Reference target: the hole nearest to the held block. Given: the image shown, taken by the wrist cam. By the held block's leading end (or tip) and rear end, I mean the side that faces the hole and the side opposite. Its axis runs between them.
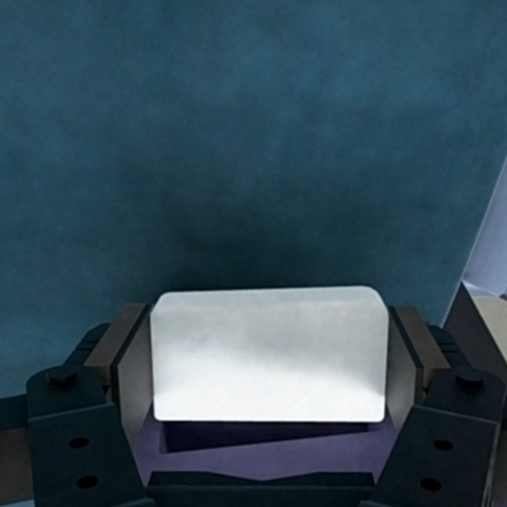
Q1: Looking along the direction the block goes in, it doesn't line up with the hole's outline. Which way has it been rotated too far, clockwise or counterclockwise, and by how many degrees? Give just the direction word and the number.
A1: clockwise 7
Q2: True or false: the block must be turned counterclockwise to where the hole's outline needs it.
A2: True
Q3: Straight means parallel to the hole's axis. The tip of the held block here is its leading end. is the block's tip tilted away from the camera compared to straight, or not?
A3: no
